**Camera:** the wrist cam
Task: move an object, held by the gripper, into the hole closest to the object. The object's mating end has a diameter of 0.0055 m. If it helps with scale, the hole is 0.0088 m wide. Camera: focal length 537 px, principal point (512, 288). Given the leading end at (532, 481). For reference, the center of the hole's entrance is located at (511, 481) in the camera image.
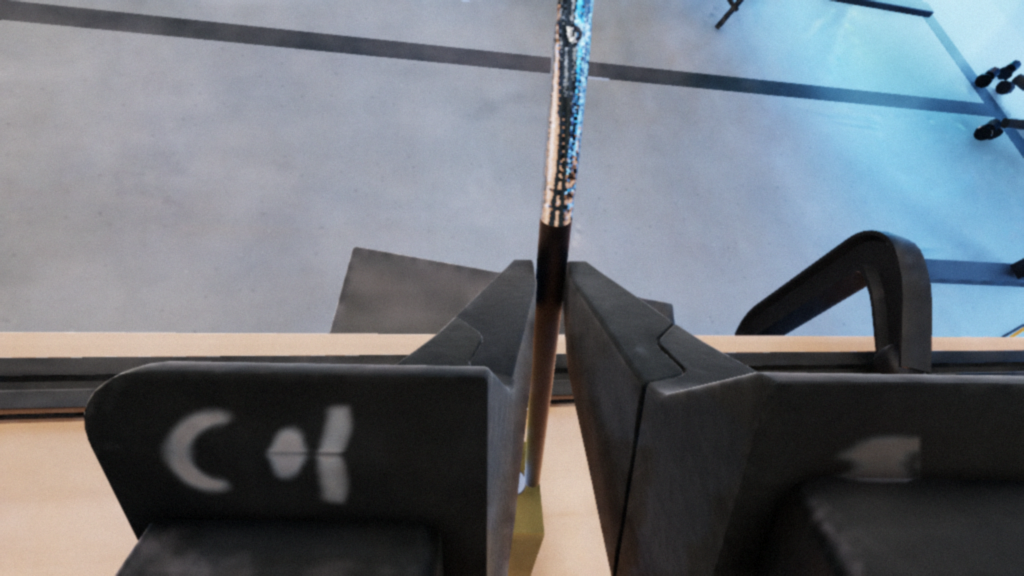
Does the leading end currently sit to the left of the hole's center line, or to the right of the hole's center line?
right

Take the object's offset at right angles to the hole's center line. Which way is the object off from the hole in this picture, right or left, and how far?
Right, 6.4 mm

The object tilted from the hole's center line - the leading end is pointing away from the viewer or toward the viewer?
away
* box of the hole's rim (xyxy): [497, 468, 525, 495]
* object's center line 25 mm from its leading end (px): (535, 441)
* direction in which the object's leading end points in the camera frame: [-0.02, 0.72, 0.70]
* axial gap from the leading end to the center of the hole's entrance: 2.4 mm
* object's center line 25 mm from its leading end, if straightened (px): (542, 440)
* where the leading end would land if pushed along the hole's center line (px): (531, 485)
